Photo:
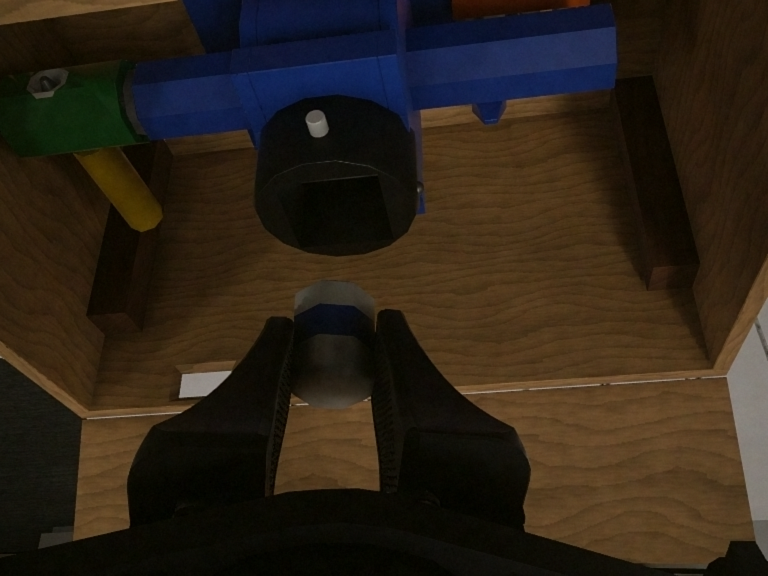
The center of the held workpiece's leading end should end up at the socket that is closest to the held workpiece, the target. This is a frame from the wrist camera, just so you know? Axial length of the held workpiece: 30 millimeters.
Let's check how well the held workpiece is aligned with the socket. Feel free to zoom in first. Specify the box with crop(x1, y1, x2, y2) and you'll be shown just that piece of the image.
crop(120, 130, 450, 460)
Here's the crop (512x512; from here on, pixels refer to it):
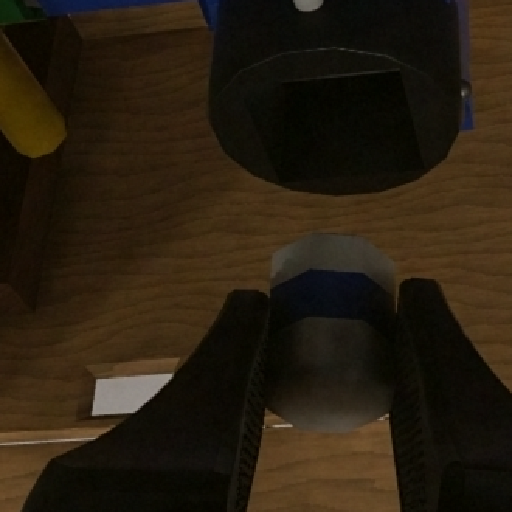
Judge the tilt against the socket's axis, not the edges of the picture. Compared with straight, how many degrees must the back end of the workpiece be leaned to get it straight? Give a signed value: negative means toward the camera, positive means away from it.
+8°
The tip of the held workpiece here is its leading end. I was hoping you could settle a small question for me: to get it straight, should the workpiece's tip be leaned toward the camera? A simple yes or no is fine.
Yes
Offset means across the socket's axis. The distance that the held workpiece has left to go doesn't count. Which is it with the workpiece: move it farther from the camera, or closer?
Move it closer to the camera, 17 mm.
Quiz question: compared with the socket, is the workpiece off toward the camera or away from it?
Away from it
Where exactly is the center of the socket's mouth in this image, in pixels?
(335, 129)
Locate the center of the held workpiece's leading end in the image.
(331, 264)
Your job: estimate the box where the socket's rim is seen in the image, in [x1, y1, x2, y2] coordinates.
[236, 67, 425, 183]
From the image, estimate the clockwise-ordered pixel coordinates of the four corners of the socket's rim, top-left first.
(236, 84), (399, 67), (425, 169), (279, 183)
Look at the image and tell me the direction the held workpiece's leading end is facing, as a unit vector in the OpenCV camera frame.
[-0.02, -0.77, 0.64]
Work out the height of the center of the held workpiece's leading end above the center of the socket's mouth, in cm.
1.8 cm
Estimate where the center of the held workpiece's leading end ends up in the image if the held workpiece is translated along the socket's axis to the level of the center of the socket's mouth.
(334, 182)
